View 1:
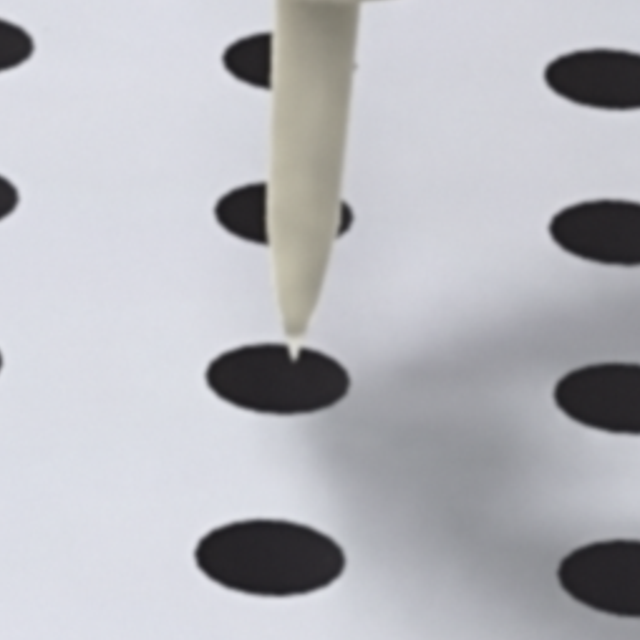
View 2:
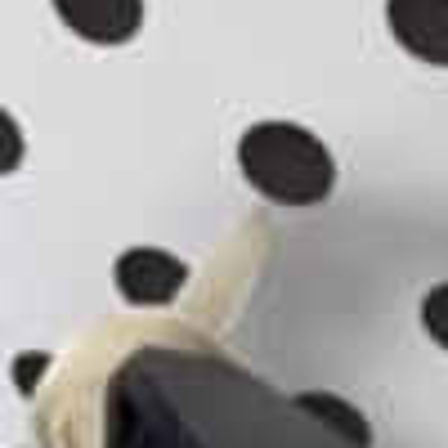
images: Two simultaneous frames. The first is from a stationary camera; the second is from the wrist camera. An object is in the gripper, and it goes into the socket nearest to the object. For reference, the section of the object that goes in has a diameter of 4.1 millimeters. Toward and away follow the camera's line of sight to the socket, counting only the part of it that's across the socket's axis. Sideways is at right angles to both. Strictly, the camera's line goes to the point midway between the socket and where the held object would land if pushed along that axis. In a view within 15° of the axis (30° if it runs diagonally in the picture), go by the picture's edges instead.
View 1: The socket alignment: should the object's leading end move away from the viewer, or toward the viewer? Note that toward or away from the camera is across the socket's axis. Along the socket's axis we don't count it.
away
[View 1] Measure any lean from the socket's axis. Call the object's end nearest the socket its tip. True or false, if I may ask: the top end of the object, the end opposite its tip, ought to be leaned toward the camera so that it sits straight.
True
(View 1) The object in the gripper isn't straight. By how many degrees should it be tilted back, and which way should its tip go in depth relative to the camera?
3°, tip away from the camera
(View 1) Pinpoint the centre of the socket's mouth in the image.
(277, 379)
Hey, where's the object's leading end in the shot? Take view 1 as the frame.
(293, 362)
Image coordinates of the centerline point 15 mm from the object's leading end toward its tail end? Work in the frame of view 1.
(306, 167)
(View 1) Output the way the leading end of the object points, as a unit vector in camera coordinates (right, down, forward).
[-0.05, 0.90, 0.44]
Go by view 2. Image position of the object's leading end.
(269, 200)
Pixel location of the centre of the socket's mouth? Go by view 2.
(285, 163)
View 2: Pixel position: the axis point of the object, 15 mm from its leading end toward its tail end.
(217, 288)
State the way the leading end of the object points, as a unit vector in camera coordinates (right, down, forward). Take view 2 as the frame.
[0.29, -0.47, 0.83]
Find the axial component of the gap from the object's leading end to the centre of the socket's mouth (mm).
2.8 mm
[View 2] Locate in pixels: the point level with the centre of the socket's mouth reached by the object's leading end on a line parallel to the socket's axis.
(279, 184)
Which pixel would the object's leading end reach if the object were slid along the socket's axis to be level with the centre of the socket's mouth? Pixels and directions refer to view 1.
(291, 397)
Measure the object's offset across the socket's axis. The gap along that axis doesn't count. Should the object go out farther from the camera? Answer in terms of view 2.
No
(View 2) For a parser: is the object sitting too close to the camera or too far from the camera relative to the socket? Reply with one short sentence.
It is too far from the camera.
